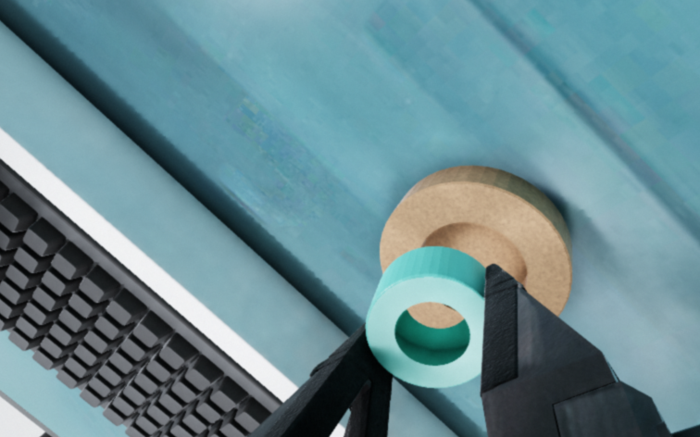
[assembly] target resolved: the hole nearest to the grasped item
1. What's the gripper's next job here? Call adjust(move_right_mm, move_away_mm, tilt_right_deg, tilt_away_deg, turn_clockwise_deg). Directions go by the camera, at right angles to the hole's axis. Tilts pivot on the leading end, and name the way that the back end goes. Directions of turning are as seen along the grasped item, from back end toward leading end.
adjust(8.1, 6.1, -8, 8, 0)
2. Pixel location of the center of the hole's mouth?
(471, 271)
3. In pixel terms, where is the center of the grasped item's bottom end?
(437, 299)
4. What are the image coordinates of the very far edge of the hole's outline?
(455, 311)
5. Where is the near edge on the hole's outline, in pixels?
(488, 226)
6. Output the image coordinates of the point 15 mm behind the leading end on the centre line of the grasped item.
(433, 326)
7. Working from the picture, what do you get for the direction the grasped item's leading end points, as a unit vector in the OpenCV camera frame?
[0.07, -0.32, 0.95]
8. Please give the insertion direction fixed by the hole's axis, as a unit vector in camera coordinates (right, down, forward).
[0.24, -0.40, 0.89]
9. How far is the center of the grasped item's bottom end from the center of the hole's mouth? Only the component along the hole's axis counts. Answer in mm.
30 mm
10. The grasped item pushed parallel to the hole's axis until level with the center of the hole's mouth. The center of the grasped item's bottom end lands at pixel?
(457, 252)
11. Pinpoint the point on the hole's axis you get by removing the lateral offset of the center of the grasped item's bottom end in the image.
(454, 320)
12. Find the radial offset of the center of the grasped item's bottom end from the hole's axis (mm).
10 mm
